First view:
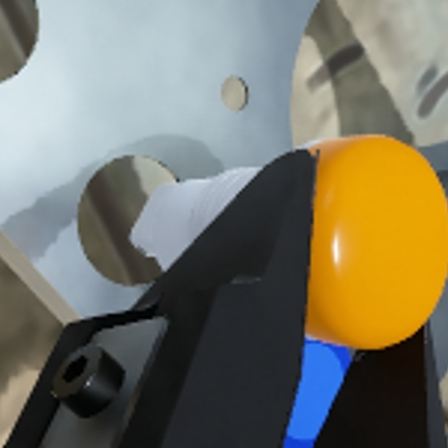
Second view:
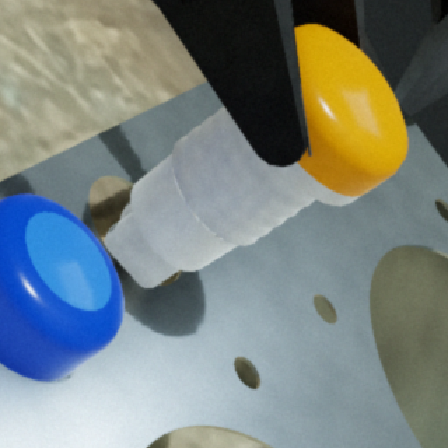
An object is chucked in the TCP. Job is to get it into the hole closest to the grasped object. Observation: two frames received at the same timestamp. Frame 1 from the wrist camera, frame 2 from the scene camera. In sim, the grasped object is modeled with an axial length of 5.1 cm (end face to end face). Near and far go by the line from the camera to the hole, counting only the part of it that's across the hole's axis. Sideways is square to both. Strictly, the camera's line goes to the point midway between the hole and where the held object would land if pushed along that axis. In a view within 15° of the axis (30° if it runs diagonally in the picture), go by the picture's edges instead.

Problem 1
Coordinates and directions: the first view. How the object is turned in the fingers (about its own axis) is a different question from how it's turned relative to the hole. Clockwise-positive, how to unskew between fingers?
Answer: +10°
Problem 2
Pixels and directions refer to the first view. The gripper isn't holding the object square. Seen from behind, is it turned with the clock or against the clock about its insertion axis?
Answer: It's turned against the clock.
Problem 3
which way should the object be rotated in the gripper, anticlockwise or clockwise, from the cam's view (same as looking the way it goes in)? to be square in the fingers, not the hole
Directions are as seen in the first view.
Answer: clockwise
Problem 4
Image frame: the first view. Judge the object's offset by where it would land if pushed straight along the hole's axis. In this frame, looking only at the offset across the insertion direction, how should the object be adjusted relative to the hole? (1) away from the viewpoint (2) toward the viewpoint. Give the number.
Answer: 2
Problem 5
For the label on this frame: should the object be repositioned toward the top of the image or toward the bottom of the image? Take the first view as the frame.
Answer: Top
